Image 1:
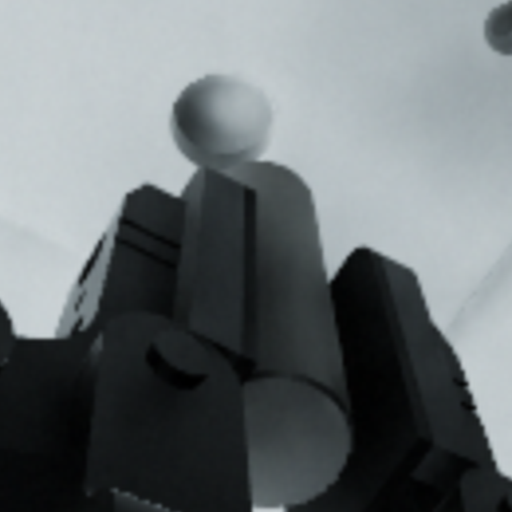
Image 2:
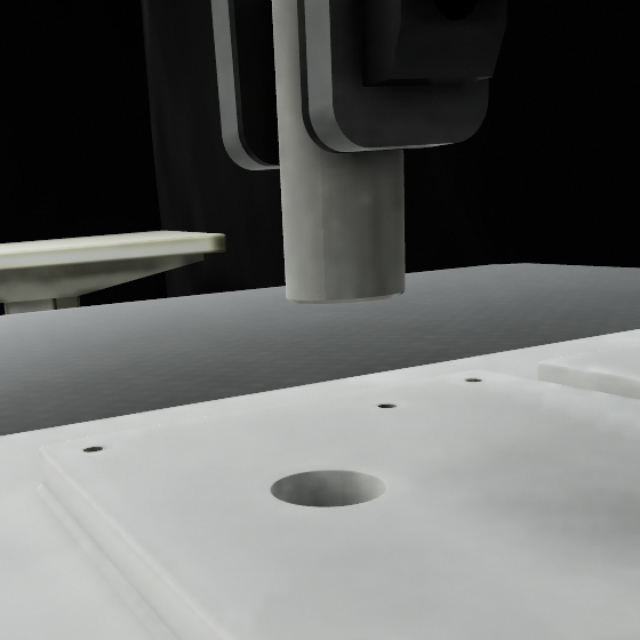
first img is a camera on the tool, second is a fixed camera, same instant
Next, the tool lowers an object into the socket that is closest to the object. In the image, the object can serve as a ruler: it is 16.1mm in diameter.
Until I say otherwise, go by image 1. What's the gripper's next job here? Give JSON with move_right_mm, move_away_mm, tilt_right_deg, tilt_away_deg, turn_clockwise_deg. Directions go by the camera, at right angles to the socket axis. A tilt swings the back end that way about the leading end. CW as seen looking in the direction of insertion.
{"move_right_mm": -4.6, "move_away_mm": -1.8, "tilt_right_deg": 0, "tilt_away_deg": 0, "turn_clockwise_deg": 0}
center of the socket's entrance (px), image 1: (224, 123)
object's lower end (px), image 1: (257, 211)
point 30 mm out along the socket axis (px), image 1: (223, 206)
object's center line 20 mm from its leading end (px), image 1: (261, 285)
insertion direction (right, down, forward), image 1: [-0.06, -0.36, 0.93]
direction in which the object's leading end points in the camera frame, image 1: [-0.06, -0.36, 0.93]
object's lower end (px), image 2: (345, 297)
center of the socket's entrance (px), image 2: (328, 486)
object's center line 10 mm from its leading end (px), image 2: (342, 222)
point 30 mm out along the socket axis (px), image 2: (320, 286)
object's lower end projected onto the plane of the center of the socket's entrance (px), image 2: (351, 494)
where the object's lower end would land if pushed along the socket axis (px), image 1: (252, 132)
